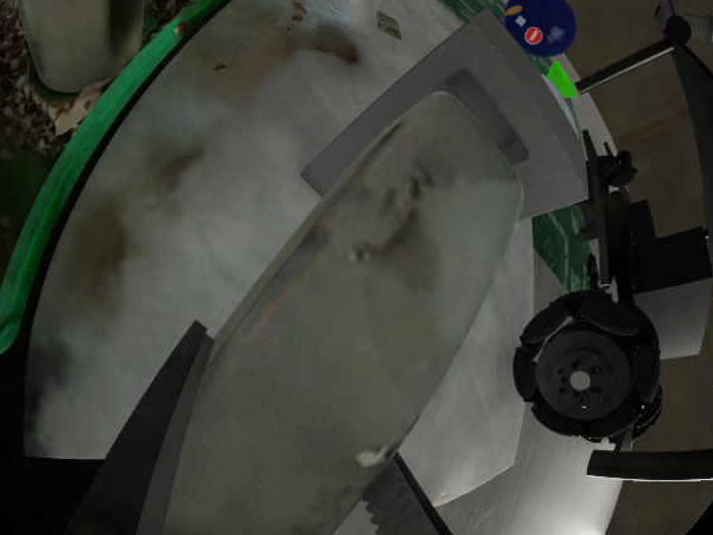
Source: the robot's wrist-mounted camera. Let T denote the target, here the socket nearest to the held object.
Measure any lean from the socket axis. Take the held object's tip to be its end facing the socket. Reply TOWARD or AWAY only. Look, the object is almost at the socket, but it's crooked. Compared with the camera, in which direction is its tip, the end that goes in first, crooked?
TOWARD
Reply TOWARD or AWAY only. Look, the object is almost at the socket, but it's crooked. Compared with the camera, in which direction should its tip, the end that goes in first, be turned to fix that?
AWAY
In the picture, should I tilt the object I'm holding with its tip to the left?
Yes
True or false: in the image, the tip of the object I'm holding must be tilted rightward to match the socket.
False
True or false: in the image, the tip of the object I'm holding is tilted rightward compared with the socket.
True
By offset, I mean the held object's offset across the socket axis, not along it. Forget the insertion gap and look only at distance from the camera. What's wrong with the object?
Too close to the camera.
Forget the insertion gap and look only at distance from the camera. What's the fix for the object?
Move it away from the camera.
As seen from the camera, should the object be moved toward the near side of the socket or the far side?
far
